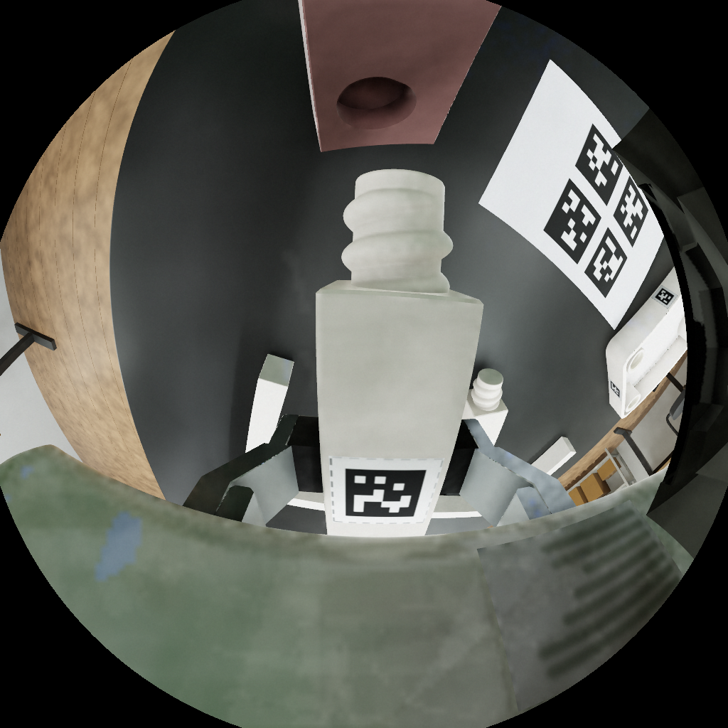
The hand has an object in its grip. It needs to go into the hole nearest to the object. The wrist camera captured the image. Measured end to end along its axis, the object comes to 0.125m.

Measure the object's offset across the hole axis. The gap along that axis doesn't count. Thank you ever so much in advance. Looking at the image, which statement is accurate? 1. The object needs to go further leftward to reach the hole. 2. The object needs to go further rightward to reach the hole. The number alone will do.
2
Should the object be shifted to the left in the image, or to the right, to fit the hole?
It should be shifted to the right.
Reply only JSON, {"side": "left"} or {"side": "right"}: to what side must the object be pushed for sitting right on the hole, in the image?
{"side": "right"}
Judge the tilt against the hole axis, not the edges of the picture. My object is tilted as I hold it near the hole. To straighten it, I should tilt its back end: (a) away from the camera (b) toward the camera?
b
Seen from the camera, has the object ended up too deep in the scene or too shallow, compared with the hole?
Too shallow
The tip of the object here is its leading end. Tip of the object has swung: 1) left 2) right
2
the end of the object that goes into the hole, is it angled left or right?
right
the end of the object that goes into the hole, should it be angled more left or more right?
left
